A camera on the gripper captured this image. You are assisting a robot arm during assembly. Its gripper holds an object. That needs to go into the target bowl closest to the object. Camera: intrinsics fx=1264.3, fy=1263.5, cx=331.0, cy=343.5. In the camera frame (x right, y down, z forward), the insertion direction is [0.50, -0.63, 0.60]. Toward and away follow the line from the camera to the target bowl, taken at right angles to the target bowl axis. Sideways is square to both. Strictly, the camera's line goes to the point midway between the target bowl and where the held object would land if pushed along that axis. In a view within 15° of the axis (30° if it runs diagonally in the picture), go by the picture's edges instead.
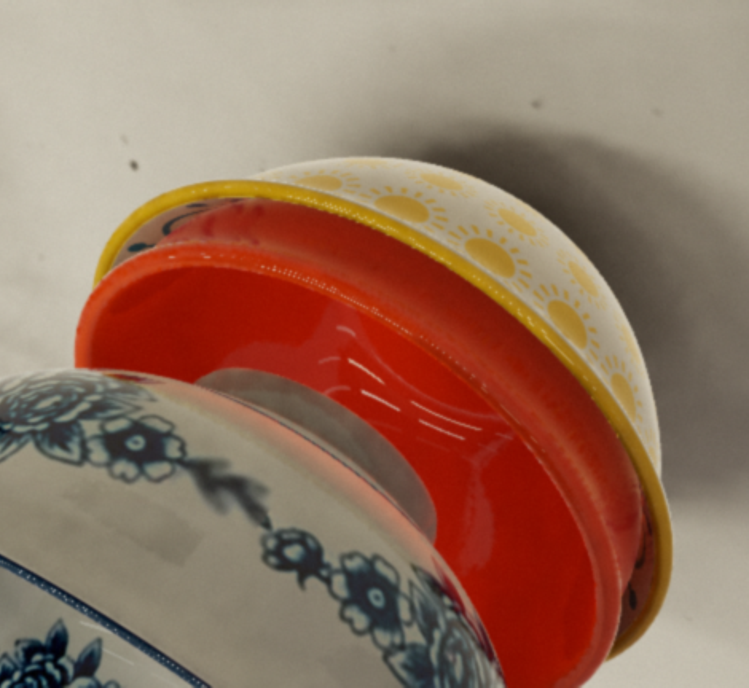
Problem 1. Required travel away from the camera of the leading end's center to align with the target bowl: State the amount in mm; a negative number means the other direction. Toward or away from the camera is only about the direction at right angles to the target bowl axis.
17.4
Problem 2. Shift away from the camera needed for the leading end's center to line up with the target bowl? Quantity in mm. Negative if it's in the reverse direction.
17.4
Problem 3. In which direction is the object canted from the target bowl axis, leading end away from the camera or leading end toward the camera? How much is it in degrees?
Toward, 8°
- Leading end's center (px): [315, 460]
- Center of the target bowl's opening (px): [318, 502]
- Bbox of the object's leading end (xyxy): [197, 362, 440, 549]
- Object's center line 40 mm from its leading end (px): [183, 657]
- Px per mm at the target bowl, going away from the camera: 2.8
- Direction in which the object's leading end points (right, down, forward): [0.50, -0.71, 0.49]
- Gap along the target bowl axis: 4.2 mm
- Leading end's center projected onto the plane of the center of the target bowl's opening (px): [327, 443]
